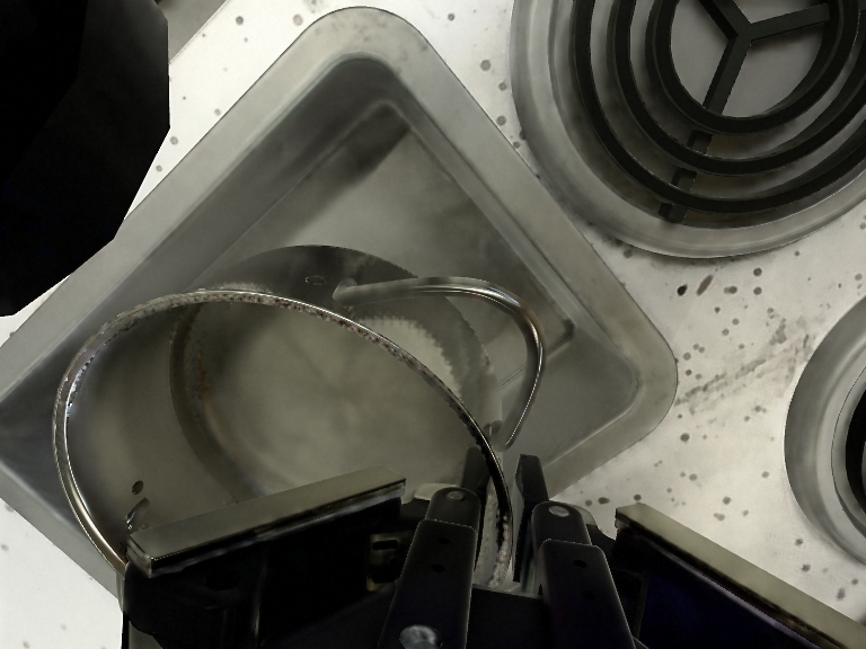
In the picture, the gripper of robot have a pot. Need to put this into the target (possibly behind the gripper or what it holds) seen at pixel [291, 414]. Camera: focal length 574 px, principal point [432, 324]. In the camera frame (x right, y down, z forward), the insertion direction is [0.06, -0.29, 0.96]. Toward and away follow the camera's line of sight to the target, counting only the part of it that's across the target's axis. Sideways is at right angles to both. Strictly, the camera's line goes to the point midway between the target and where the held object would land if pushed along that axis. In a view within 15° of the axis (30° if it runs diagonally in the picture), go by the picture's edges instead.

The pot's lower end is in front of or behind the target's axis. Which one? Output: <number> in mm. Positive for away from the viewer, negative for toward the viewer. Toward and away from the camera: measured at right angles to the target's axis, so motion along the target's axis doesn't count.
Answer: -23.5
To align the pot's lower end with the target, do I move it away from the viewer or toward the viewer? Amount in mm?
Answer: away, 23.5 mm
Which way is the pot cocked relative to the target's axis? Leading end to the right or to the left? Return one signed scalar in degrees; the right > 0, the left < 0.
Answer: 0.8
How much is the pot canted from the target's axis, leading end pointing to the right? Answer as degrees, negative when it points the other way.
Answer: 0.8
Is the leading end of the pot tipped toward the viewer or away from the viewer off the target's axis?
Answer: toward
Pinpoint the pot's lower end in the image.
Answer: [342, 392]
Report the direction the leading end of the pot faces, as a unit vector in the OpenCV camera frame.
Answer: [0.16, -0.42, 0.89]
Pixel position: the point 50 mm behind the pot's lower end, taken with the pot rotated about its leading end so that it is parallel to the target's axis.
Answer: [306, 462]
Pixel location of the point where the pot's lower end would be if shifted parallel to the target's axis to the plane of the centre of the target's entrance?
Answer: [347, 383]
